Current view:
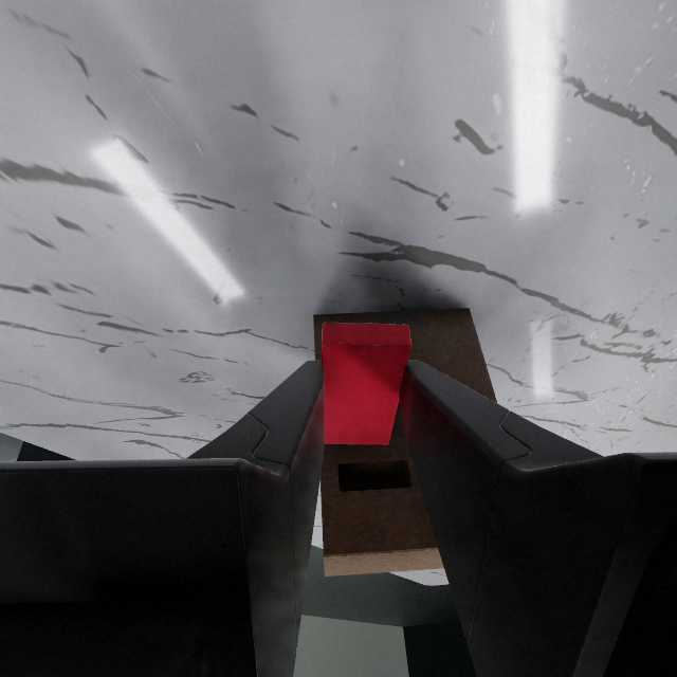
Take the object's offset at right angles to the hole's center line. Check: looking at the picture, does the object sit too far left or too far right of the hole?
Too far left
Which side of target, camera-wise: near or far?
Far.
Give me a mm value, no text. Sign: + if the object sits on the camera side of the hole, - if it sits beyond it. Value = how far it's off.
-7
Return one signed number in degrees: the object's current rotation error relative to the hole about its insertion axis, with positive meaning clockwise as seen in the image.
4
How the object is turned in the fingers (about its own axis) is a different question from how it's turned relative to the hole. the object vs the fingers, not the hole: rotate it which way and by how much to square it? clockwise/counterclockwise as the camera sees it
counterclockwise, 2°
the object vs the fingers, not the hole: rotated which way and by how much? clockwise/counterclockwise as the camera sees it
clockwise, 2°
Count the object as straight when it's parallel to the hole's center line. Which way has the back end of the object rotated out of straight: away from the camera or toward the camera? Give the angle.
Away from the camera, 6°
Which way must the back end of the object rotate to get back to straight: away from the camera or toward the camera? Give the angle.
Toward the camera, 6°
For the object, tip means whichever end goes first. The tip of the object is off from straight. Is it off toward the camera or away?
toward
